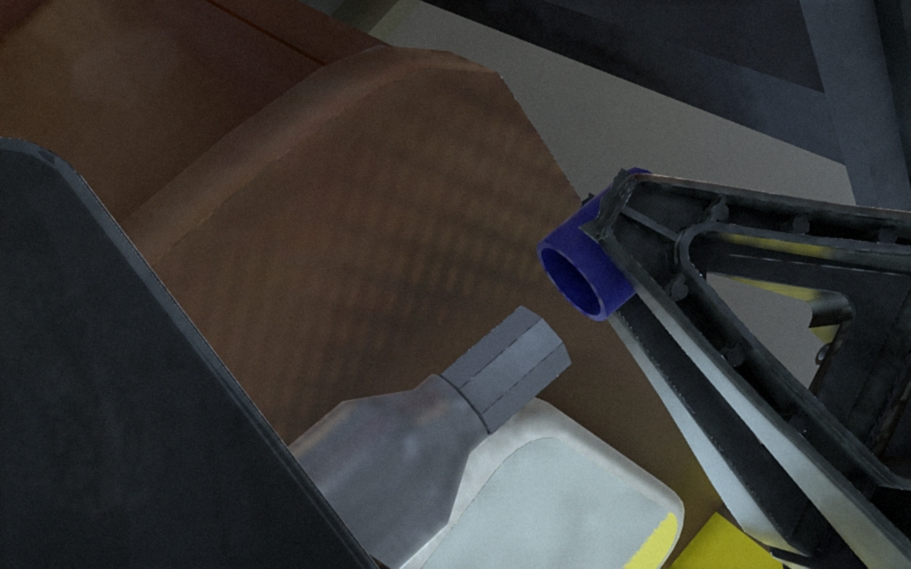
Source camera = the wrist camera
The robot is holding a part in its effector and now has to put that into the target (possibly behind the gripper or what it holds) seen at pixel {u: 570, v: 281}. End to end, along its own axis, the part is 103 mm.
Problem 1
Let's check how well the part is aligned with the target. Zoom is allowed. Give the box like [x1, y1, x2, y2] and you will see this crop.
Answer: [300, 69, 800, 569]
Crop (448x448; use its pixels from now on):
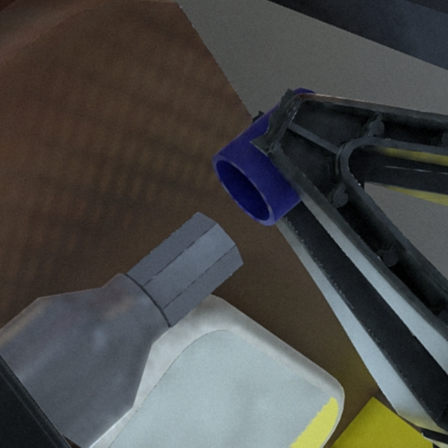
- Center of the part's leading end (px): (217, 240)
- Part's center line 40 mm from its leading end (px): (55, 382)
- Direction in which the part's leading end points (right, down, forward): [0.74, -0.61, 0.28]
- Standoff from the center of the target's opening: 11.2 mm
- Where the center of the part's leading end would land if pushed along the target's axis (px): (260, 203)
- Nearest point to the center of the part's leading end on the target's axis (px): (200, 225)
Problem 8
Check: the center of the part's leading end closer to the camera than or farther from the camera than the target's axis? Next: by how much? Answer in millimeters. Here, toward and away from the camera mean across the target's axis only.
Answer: Closer, 3.3 mm
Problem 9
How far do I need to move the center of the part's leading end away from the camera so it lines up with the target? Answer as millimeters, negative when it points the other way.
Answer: 3.3
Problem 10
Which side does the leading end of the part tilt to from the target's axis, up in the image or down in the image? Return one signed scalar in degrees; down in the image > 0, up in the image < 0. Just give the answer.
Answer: -1.2
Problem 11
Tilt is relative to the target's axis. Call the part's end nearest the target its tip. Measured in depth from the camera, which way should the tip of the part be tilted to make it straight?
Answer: Toward the camera
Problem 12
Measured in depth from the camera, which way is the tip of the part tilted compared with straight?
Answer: Away from the camera
